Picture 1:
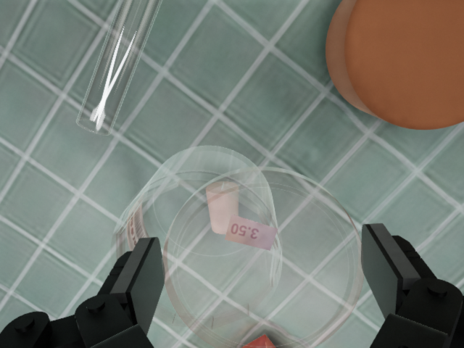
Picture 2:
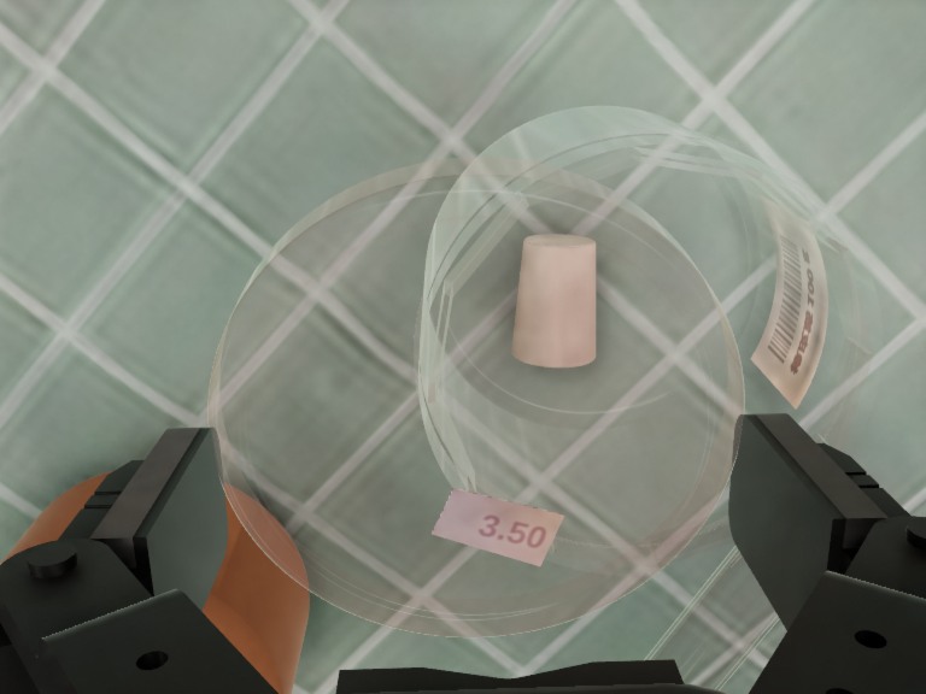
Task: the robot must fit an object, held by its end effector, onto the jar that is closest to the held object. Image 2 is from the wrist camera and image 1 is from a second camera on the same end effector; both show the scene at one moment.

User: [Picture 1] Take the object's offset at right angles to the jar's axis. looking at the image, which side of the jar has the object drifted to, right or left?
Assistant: right
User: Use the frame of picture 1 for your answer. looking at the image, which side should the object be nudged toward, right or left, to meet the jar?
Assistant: left
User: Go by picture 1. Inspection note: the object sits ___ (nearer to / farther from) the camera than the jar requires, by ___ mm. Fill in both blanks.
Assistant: Nearer to, 7.5 mm
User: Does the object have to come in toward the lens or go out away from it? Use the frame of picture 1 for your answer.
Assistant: out
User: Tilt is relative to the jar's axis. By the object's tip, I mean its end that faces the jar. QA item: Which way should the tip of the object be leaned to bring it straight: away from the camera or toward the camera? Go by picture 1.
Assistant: The tip should be leaned 6.0° toward the camera.
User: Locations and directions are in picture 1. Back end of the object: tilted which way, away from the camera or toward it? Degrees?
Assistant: Toward the camera, 6.0°
